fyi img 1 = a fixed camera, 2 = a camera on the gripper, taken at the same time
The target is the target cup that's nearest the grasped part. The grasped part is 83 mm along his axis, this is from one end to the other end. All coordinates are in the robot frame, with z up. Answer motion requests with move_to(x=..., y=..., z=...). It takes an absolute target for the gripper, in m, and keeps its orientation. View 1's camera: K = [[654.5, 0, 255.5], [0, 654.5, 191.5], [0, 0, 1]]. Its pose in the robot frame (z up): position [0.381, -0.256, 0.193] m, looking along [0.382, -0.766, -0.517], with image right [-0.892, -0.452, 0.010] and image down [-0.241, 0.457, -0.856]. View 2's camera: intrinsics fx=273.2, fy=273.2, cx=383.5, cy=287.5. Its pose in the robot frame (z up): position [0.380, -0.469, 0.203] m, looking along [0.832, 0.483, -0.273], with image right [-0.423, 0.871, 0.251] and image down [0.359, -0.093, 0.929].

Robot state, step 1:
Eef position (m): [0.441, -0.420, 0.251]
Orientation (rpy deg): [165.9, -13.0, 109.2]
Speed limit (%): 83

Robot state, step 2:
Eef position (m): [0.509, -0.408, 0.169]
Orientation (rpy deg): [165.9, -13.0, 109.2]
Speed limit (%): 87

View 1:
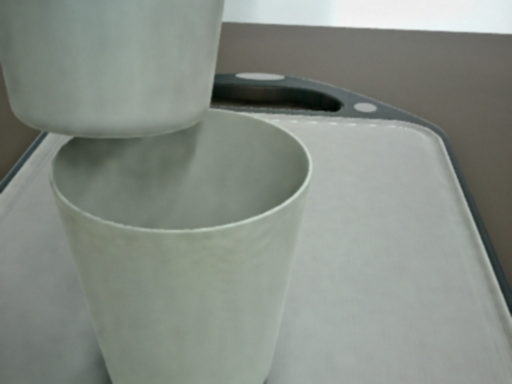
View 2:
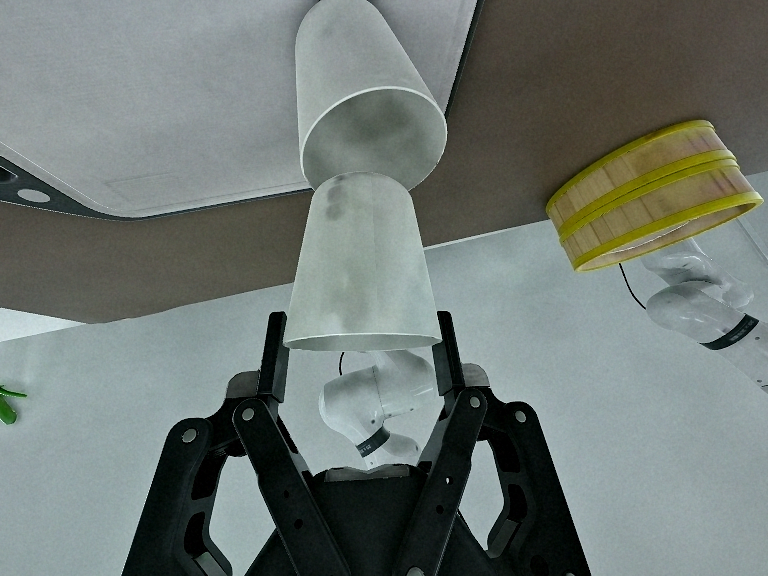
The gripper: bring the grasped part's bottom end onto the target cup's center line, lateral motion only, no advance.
move_to(x=0.485, y=-0.408, z=0.169)
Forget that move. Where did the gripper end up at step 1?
[0.441, -0.420, 0.251]
